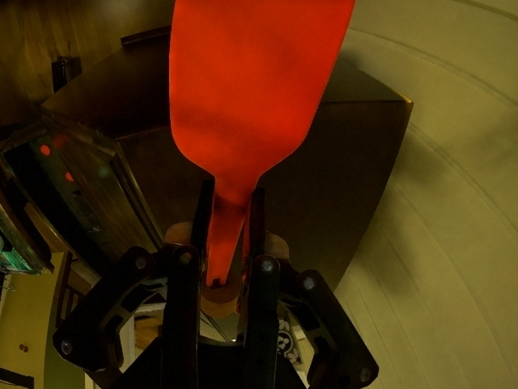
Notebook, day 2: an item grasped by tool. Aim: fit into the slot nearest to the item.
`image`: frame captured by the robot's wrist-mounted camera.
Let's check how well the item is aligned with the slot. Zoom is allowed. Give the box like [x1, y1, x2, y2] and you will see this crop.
[170, 230, 270, 330]
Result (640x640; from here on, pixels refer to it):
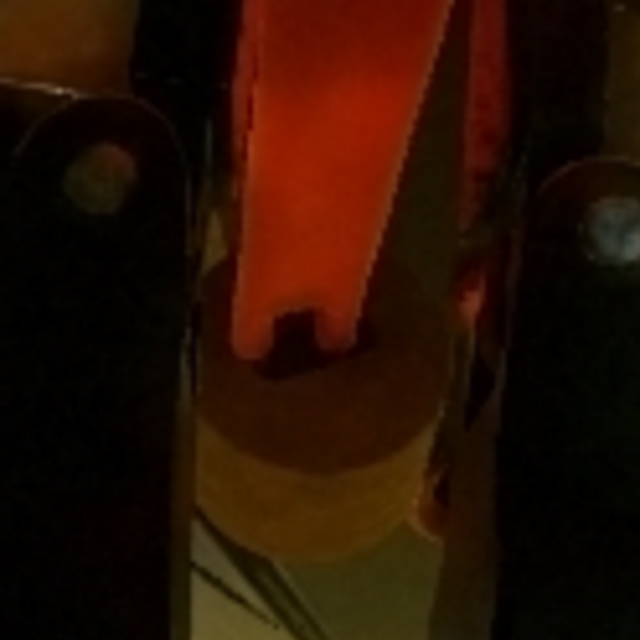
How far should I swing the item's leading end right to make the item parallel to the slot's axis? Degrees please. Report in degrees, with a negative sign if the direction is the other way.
+1
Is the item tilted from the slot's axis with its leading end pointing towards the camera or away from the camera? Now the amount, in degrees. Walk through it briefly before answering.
Leading end at (291, 340)
50 mm back along its center line: (309, 234)
If it were straight, that would be at (307, 182)
The difference has a component of 48.7 px towards the camera
At about 5.98 px/mm, that's 48.7 / 5.98 = 8.1 mm
Its tail end leans asin(8.1 / 50) = 9° that way, so its leading end points away from the camera
=> 9 deg away
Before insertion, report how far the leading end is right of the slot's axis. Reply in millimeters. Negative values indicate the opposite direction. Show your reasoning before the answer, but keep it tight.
Leading end at (291, 340), slot at (315, 347)
Gap along the axis ≈ 2.7 mm
Pushed straight in, it lands at (291, 347)
Its miss has a component of 23.7 px left
Scale that way ≈ 5.88 px/mm
Offset = 23.7 / 5.88 = 4.0 mm
=> -4.0
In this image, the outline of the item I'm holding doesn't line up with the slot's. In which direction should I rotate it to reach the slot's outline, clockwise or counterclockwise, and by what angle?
Counterclockwise, 14°.
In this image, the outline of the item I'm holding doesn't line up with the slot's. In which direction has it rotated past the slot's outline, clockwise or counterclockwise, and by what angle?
Clockwise, 14°.
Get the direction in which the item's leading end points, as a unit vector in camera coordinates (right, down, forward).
[-0.21, 0.62, 0.76]
